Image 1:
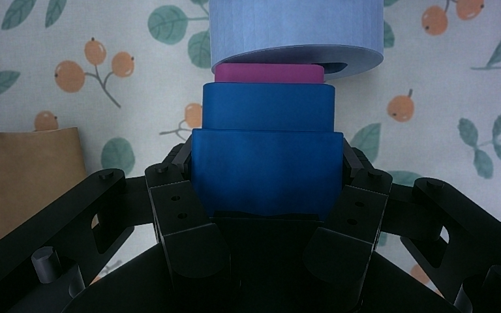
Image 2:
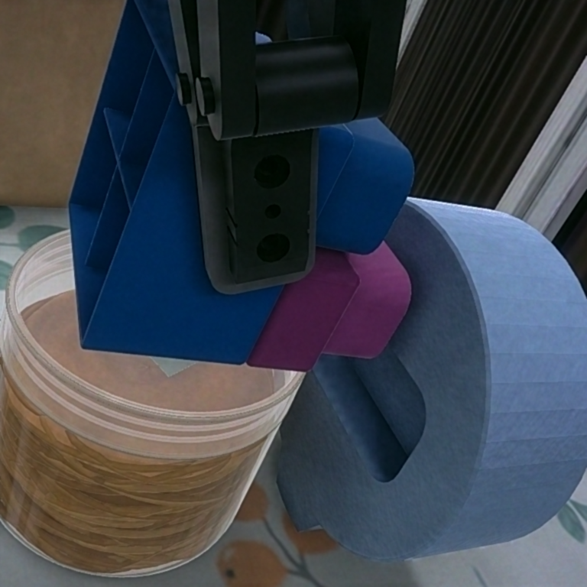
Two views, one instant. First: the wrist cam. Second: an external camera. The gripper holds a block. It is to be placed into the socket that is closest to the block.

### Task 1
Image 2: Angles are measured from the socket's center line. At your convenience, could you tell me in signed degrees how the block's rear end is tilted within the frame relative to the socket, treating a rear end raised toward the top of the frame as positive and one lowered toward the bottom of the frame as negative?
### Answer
+6°

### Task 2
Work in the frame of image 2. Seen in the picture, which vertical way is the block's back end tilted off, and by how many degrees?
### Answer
Up, 6°

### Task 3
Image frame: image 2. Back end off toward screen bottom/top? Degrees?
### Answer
Toward screen top, 6°

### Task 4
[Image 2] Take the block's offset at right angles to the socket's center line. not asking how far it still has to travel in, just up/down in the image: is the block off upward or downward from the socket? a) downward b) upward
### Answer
b

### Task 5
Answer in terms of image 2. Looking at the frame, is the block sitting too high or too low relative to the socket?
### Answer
Too high

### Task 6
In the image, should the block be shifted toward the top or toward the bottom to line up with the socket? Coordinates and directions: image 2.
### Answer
Toward the bottom

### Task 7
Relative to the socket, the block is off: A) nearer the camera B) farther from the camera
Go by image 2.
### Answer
A

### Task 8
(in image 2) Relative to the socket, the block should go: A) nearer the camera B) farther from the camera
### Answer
B
